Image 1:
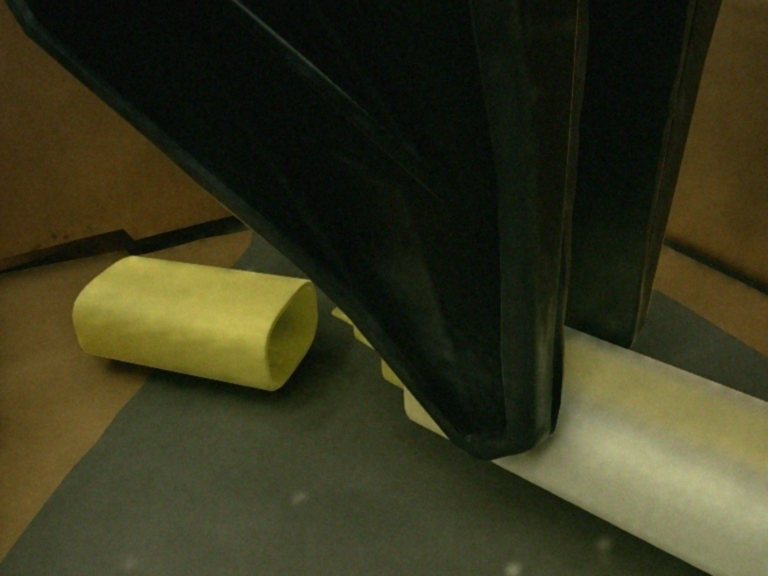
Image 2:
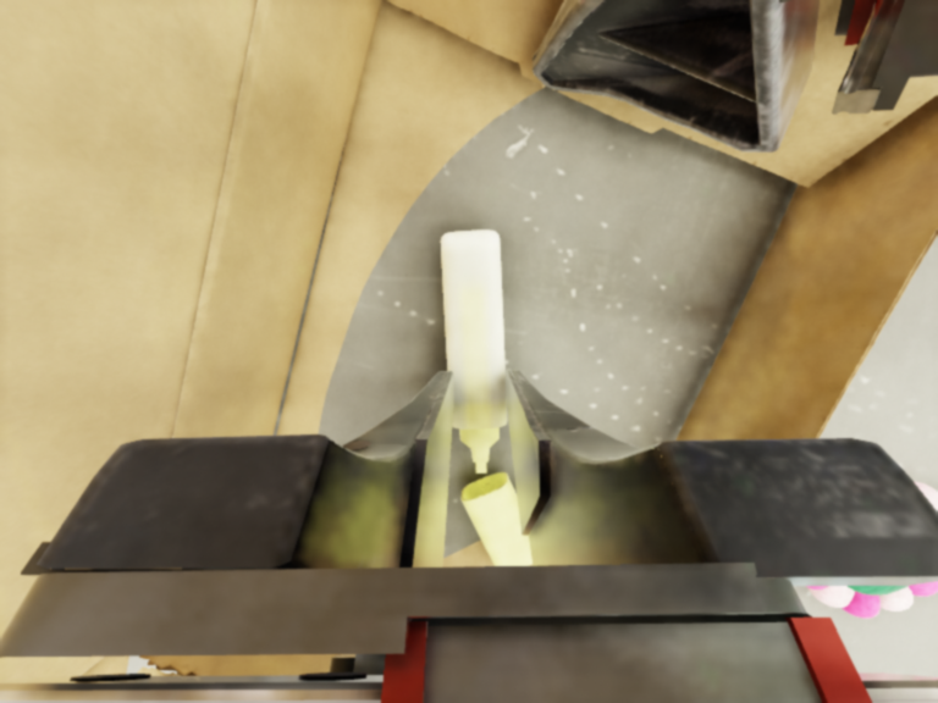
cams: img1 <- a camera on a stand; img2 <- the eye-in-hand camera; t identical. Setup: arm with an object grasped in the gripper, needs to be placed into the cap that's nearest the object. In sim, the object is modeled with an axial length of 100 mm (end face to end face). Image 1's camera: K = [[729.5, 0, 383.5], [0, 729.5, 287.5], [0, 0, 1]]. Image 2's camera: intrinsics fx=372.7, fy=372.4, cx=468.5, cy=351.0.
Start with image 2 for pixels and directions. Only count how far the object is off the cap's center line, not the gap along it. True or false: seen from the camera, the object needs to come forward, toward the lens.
False

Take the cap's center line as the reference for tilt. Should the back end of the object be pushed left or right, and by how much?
Left, 21°

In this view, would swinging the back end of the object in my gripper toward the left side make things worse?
No

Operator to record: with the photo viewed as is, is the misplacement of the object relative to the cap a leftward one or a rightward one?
Rightward

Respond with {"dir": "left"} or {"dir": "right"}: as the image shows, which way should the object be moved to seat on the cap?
{"dir": "left"}

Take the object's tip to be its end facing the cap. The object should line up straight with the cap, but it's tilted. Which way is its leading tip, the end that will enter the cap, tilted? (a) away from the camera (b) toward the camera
a

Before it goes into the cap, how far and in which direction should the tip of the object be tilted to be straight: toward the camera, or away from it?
5° toward the camera
